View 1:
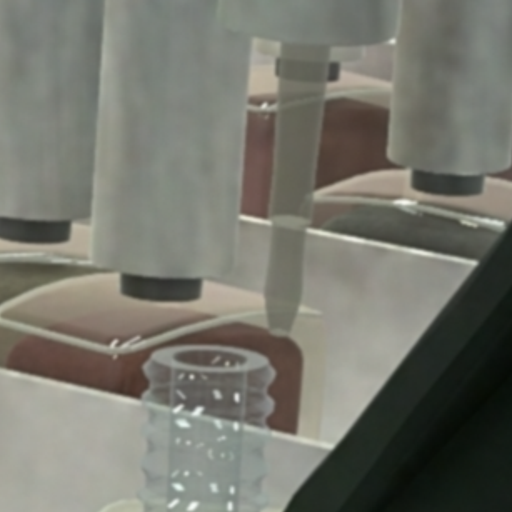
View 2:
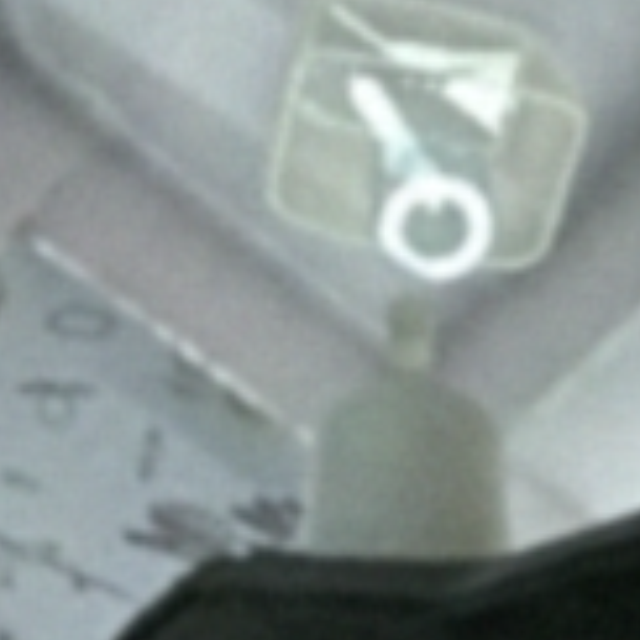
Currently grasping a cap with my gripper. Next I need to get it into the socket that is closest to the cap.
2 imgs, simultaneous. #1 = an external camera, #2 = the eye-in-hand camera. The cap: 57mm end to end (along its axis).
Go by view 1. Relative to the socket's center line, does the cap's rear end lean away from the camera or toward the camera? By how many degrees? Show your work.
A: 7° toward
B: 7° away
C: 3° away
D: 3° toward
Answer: If it were straight, the cap would be seen about 77° from end-on
It's seen about 74° from end-on
Its rear end leans 77 - 74 = 3° toward the camera, so its leading end points away from the camera
Answer: D
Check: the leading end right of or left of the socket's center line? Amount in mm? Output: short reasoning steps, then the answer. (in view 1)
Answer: Leading end at (279, 332), socket at (209, 358)
Gap along the axis ≈ 3.0 mm
Pushed straight in, it lands at (277, 366)
Its miss has a component of 68.0 px right
Scale that way ≈ 11.56 px/mm
Offset = 68.0 / 11.56 = 5.9 mm
Answer: Right, 5.9 mm
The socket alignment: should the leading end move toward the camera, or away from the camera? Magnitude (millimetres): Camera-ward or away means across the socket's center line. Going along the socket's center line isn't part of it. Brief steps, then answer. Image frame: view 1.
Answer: View 1: leading end at (279, 332), socket at (209, 358)
View 2: leading end at (411, 299), socket at (435, 228)
Let g be the gap along the axis, d the offset away from view 1's camera, and s the offset to the right in view 1
s ≈ 5.9 mm
In view 1 it looks 2.5 mm out along the axis: 0.97 g + 0.23 d = 2.5
In view 2 it looks -3.1 mm across the axis (right is positive): 0.97 d - 0.25 s = -3.1
Solving: g = 3.0 mm, d = -1.7 mm
Answer: Away, 1.7 mm
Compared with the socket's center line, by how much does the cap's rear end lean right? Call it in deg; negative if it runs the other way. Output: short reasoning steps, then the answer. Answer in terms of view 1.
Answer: Leading end at (279, 332)
20 mm back along its center line: (300, 107)
If it were straight, that would be at (291, 104)
The difference has a component of 8.5 px right
At about 11.76 px/mm, that's 8.5 / 11.76 = 0.7 mm
Its rear end leans asin(0.7 / 20) = 2° that way, so its leading end points left
Answer: 2
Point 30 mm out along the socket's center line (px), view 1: (227, 16)
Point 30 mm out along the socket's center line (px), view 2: (458, 389)
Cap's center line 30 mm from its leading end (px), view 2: (408, 485)
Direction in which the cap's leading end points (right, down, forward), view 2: [0.06, -0.56, 0.83]
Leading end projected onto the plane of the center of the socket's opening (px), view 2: (410, 285)
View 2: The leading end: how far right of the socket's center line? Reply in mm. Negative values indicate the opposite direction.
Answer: -2.9
